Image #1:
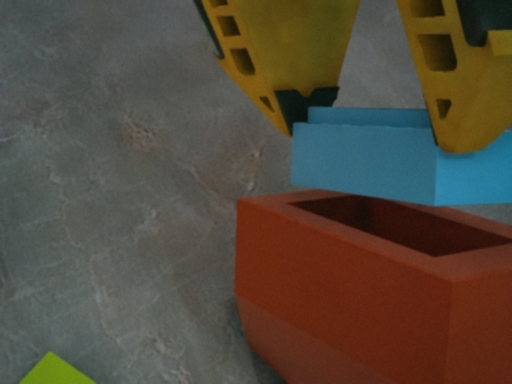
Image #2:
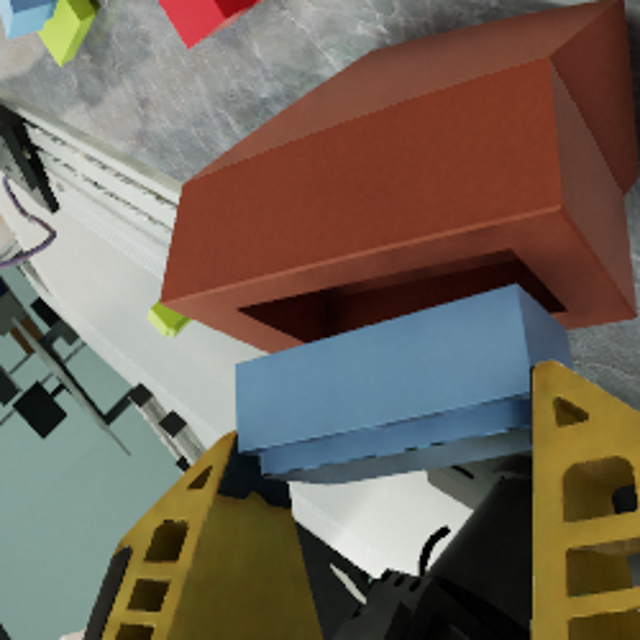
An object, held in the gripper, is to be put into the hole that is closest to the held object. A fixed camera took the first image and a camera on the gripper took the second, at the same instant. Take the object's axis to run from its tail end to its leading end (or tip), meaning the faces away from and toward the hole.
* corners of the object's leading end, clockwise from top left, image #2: (233, 364), (517, 282), (566, 329), (319, 391)
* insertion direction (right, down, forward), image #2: [0.01, -0.92, 0.38]
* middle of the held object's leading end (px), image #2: (399, 347)
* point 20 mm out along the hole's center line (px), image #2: (394, 402)
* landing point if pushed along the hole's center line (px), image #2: (400, 310)
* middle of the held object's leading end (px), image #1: (397, 193)
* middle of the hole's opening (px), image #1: (394, 221)
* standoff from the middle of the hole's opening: 8.2 mm
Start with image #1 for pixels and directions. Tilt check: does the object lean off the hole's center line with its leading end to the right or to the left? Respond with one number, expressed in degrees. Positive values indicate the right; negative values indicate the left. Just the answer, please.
+1
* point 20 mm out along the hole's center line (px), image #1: (399, 153)
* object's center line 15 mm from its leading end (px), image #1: (399, 141)
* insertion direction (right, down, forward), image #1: [-0.04, 0.98, 0.22]
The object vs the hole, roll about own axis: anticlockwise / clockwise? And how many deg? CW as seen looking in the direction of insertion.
2 degrees clockwise
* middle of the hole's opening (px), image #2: (398, 310)
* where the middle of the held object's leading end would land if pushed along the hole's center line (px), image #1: (395, 220)
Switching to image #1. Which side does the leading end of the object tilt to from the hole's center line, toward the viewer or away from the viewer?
toward
